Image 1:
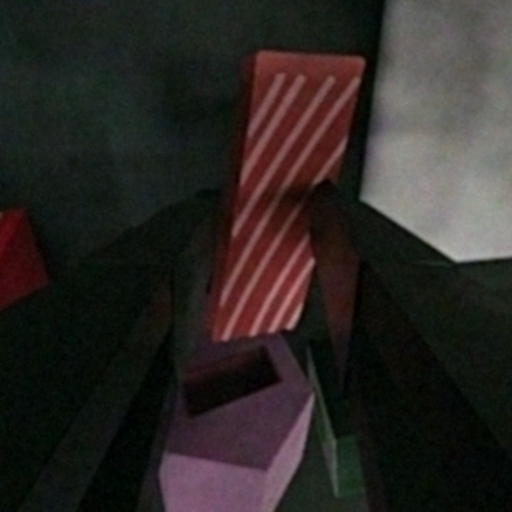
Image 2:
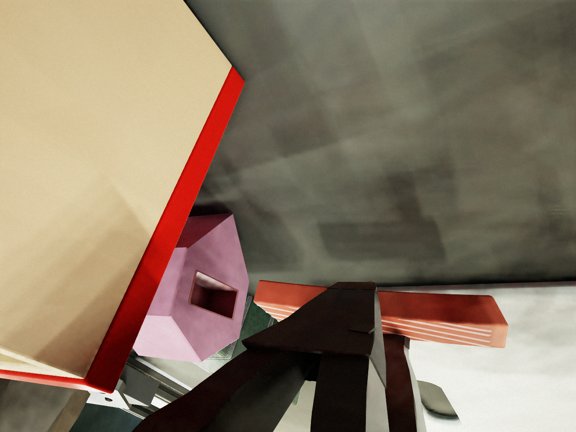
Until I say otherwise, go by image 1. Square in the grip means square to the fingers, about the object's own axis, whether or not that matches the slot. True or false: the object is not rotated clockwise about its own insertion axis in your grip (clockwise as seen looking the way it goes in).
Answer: True
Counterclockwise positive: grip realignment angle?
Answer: -20°
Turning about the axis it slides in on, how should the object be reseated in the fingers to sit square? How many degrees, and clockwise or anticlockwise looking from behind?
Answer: 20 degrees clockwise
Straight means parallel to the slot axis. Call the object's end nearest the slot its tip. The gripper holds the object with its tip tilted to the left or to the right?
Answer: The tip is tilted to the left.
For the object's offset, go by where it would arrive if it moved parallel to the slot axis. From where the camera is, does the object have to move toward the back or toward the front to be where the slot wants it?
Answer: front
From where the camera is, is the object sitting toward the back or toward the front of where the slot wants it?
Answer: back
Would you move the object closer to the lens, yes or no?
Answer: Yes
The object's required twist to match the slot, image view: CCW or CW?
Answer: CCW
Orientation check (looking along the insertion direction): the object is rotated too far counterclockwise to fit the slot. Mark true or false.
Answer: False
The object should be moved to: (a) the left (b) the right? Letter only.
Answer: a
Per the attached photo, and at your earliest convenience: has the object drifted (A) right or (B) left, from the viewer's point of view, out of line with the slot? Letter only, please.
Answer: A
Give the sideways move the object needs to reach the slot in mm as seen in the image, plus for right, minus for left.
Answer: -4.3 mm
